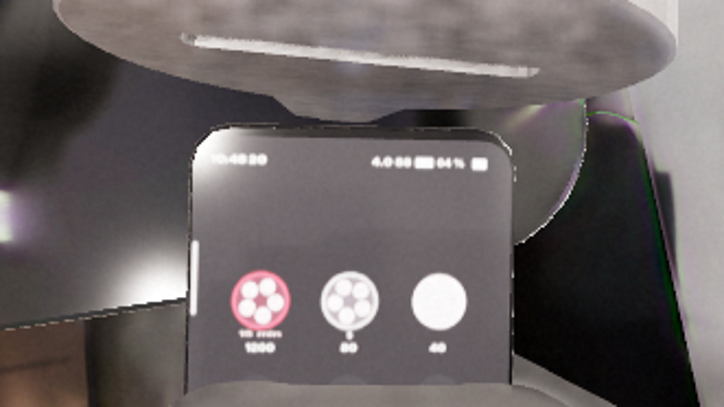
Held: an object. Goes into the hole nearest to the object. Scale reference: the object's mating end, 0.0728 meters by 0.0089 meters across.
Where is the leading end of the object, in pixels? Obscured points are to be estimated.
(355, 125)

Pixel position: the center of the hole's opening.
(361, 56)

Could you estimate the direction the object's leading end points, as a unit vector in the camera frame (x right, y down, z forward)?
[0.02, -1.00, 0.04]

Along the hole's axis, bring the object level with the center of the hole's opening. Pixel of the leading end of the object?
(359, 74)

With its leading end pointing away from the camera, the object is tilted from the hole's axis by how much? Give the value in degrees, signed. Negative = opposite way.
-8

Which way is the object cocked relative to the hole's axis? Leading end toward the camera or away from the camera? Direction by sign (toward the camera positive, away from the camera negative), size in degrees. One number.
8

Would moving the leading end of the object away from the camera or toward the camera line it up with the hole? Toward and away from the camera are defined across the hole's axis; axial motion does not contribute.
Toward

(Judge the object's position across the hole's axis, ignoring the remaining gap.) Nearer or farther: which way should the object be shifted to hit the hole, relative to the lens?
Nearer

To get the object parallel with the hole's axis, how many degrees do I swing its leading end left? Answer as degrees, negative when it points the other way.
-3

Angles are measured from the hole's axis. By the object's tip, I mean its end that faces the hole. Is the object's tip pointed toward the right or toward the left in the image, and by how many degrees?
Toward the left, 3°
